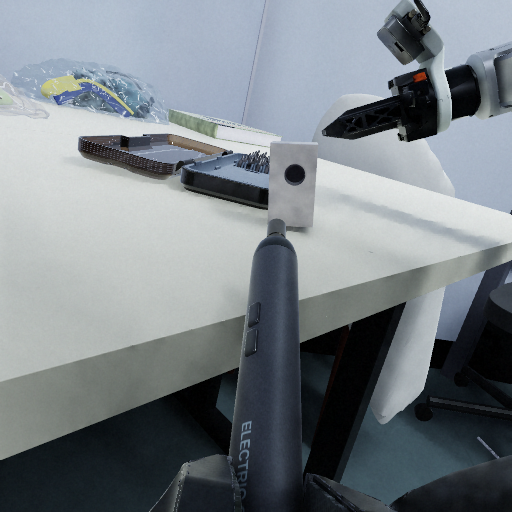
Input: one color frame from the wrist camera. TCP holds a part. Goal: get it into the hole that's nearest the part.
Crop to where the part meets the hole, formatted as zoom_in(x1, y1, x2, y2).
zoom_in(210, 150, 360, 300)
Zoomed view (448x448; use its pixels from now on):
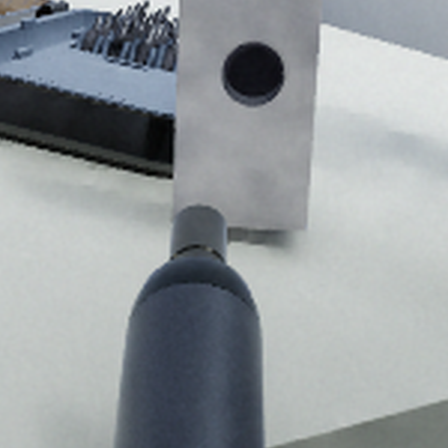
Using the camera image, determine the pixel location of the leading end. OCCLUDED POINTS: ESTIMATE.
(199, 226)
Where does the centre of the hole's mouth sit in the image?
(252, 74)
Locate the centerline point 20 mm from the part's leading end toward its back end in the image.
(195, 315)
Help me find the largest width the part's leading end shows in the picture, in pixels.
56
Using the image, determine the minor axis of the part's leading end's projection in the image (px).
48
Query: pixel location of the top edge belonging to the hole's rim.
(253, 42)
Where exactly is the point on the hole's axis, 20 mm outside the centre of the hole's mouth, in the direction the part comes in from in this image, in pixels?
(251, 87)
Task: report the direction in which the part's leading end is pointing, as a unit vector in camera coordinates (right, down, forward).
[0.07, -0.60, 0.80]
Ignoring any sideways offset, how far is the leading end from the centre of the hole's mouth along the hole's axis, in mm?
Unclear from nearly end-on: probably 89 to 117 mm. A look from the side would help.
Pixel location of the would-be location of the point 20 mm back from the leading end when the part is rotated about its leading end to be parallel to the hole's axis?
(189, 266)
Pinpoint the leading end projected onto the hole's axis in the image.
(238, 173)
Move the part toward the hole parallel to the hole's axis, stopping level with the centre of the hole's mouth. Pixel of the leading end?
(228, 109)
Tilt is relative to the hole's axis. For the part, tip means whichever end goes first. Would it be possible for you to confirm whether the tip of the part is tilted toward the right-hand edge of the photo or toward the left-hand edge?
It is tilted toward the left-hand edge.
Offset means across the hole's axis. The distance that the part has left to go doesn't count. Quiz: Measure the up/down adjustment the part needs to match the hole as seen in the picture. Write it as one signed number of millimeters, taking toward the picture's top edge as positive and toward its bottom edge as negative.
+7 mm
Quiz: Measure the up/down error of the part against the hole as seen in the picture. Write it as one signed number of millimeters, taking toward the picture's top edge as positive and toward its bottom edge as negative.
-7 mm
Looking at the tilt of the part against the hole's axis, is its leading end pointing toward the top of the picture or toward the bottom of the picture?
up
